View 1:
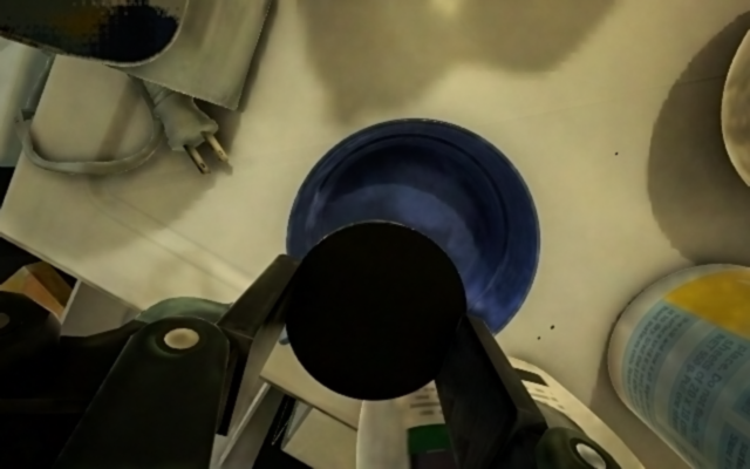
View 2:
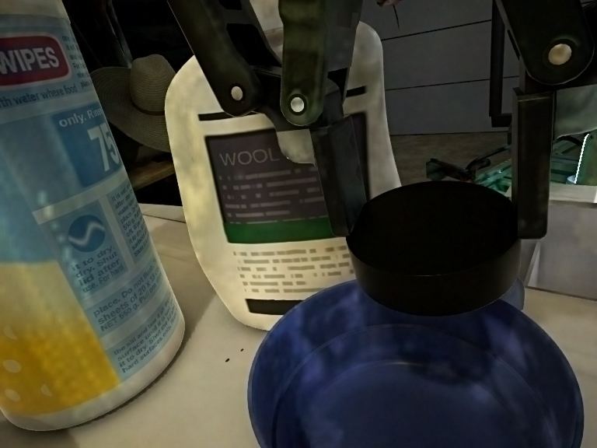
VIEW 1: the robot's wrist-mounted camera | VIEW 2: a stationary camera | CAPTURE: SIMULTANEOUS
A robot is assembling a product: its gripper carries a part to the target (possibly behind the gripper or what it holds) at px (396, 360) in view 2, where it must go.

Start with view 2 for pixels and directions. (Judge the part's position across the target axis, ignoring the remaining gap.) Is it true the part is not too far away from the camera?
No

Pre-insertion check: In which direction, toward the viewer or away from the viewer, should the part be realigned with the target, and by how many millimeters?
Toward the viewer, 7.2 mm

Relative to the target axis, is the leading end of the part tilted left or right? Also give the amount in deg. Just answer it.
right, 3.7 degrees

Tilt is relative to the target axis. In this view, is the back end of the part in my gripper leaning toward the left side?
Yes

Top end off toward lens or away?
toward
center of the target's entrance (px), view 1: (411, 252)
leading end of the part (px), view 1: (374, 298)
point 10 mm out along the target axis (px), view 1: (413, 258)
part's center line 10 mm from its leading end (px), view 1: (376, 308)
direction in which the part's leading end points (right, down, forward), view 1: [-0.05, -0.09, 0.99]
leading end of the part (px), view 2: (431, 258)
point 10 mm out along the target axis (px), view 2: (394, 338)
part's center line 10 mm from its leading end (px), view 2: (428, 233)
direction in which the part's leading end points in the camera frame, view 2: [0.27, 0.82, 0.51]
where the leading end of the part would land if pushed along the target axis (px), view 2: (434, 345)
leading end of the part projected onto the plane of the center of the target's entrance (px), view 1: (377, 263)
